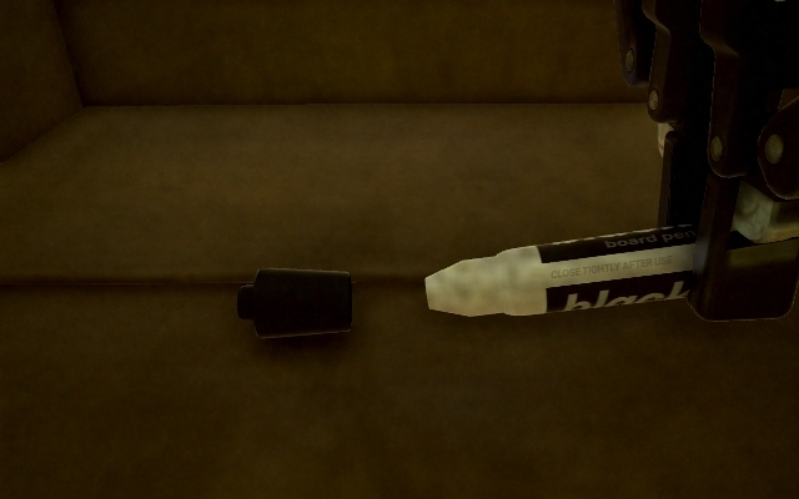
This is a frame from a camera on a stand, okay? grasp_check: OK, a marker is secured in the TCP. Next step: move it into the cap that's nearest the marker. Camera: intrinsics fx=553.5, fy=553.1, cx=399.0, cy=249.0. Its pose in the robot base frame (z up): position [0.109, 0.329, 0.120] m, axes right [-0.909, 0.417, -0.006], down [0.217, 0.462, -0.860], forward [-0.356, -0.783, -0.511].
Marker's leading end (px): (427, 293)
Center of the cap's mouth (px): (349, 301)
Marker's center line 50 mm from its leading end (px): (626, 268)
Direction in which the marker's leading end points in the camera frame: [-0.99, 0.13, 0.10]
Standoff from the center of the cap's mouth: 20.2 mm
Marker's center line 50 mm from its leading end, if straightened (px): (620, 290)
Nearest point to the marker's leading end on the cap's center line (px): (427, 300)
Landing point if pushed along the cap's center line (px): (348, 294)

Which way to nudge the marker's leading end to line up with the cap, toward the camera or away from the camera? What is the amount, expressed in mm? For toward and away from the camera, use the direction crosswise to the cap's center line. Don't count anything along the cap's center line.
Unclear from this view: probably between 2.0 mm toward and 16.0 mm away. A closer look or another angle would help.

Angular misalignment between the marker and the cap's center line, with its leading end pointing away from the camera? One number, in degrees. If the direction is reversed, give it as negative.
+7

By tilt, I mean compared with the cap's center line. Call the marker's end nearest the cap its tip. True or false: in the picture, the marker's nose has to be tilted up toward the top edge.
True

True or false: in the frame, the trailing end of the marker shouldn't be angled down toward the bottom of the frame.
False

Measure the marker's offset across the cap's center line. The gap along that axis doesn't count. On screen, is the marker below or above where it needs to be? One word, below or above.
above

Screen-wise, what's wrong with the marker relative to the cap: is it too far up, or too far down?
It's too far up on the screen.

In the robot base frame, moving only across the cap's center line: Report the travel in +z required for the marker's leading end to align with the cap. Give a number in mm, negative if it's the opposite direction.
-2.0

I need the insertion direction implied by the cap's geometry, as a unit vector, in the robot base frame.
[0.92, -0.40, 0.00]

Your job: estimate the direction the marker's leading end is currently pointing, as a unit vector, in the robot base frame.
[0.89, -0.43, -0.16]
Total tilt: 10°
